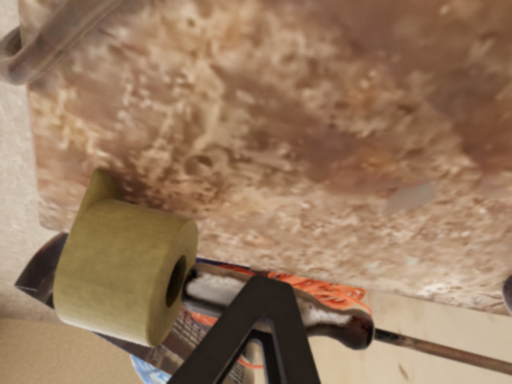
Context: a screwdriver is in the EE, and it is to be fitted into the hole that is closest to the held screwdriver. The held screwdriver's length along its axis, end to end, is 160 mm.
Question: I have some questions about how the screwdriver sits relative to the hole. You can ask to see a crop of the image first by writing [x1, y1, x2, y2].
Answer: [120, 114, 390, 384]
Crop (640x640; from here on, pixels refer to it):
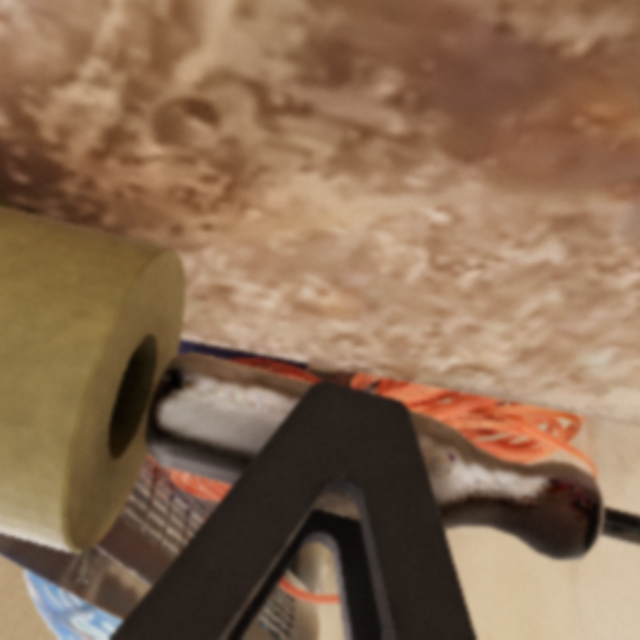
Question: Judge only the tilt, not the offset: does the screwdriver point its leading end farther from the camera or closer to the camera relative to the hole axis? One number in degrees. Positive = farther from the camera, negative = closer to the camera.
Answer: -1
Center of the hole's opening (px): [134, 395]
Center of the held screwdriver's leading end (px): [153, 400]
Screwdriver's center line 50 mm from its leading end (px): [468, 483]
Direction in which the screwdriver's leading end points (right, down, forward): [-0.97, -0.23, 0.08]
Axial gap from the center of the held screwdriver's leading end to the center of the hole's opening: 0.3 cm
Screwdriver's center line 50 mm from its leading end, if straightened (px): [470, 484]
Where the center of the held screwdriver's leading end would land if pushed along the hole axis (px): [136, 396]
